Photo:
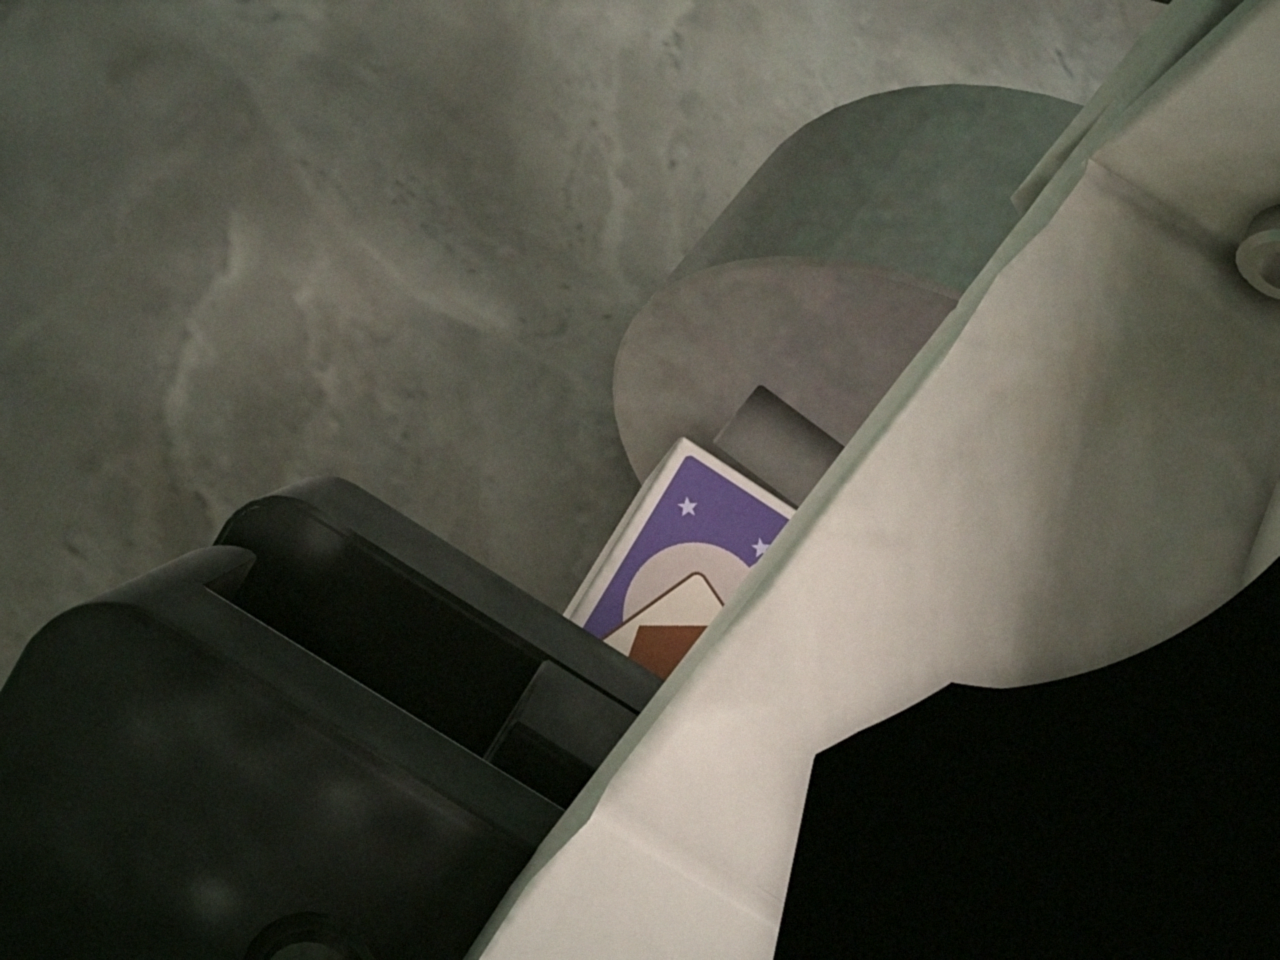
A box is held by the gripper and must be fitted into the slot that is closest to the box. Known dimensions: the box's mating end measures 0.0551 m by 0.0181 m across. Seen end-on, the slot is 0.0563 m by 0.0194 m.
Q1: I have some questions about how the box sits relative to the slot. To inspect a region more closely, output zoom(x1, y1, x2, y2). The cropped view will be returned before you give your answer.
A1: zoom(460, 160, 1240, 940)
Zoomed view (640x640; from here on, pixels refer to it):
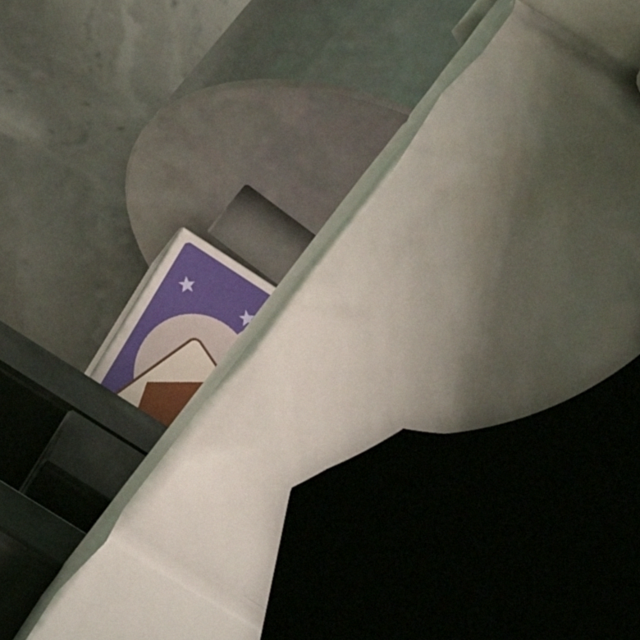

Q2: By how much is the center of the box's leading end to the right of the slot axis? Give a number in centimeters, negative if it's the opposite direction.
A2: -0.8

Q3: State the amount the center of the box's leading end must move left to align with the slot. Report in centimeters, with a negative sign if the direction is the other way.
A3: -0.8

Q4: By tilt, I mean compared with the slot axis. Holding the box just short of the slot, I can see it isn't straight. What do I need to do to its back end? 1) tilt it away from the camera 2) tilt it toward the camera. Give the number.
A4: 2

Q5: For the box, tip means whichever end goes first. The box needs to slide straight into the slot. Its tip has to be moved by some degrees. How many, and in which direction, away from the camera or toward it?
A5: 2 degrees, away from the camera.

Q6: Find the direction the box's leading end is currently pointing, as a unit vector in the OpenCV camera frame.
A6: [0.47, -0.75, 0.46]

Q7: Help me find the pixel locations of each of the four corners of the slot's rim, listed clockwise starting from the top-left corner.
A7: x=246, y=183, x=515, y=384, x=448, y=412, x=206, y=231

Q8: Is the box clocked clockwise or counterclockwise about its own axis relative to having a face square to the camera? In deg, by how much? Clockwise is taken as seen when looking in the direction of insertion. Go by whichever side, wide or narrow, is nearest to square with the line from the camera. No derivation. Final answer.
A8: 13° clockwise

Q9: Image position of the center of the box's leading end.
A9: x=290, y=322

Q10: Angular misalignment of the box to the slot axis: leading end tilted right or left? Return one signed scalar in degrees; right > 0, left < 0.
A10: -4

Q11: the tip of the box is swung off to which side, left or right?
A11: left

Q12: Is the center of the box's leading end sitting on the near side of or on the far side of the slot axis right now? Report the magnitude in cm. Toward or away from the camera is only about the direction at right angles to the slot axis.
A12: 1.1 cm to the far side

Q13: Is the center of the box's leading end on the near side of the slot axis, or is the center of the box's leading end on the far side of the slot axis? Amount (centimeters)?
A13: 1.1 cm to the far side

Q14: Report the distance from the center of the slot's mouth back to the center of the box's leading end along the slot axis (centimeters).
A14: 0.3

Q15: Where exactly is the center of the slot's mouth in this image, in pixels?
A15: x=352, y=303

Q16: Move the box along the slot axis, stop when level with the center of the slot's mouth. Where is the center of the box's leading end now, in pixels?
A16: x=298, y=310

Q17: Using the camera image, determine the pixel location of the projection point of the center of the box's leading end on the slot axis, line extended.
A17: x=344, y=317

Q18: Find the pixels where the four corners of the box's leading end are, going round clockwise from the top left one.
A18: x=182, y=222, x=438, y=390, x=387, y=412, x=153, y=260
